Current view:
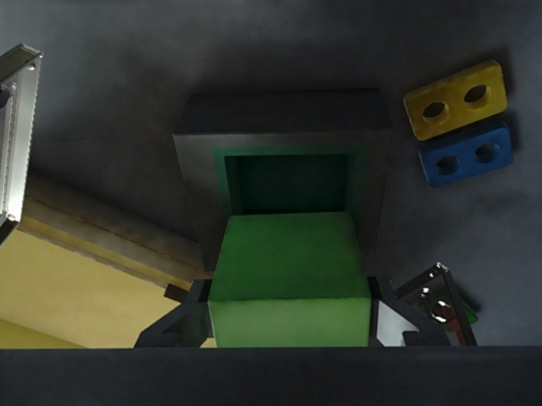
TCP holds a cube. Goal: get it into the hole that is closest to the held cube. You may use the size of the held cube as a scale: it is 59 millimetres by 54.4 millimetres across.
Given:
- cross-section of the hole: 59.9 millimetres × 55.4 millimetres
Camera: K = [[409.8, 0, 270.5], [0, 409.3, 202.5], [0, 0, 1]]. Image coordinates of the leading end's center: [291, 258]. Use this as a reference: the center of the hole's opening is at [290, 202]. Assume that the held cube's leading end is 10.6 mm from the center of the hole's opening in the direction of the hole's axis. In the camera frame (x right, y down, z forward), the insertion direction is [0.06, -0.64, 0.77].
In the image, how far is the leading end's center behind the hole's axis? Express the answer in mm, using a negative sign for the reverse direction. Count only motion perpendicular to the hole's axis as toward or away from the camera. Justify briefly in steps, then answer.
Leading end at [291, 258], hole at [290, 202]
Gap along the axis ≈ 10.6 mm
Pushed straight in, it lands at [292, 243]
Its miss has a component of 41.6 px away from the viewer
Scale that way ≈ 1.43 px/mm
Offset = 41.6 / 1.43 = 29.1 mm
Answer: 29.1
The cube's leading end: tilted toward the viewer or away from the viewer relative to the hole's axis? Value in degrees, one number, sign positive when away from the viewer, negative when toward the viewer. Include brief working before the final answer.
Leading end at [291, 258]
50 mm back along its center line: [291, 330]
If it were straight, that would be at [289, 345]
The difference has a component of 12.6 px toward the viewer
At about 1.34 px/mm, that's 12.6 / 1.34 = 9.4 mm
Its tail end leans asin(9.4 / 50) = 11° that way, so its leading end points away from the viewer
Answer: 11
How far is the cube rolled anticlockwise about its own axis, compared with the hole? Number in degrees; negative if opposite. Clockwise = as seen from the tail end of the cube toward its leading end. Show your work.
Across its leading end, its midline runs from [235, 259] to [349, 256]
Matched to the hole, that would run from [235, 258] to [349, 257]
So it's rolled about 1° anticlockwise
Answer: 1
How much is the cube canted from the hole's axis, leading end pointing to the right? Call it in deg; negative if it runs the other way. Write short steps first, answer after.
Leading end at [291, 258]
50 mm back along its center line: [291, 330]
If it were straight, that would be at [289, 345]
The difference has a component of 1.6 px to the right
At about 2.39 px/mm, that's 1.6 / 2.39 = 0.7 mm
Its tail end leans asin(0.7 / 50) = 1° that way, so its leading end points to the left
Answer: -1
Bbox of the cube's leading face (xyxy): [229, 210, 350, 299]
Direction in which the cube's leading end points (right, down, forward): [0.04, -0.48, 0.88]
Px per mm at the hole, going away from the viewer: 1.6
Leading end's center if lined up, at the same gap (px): [290, 216]
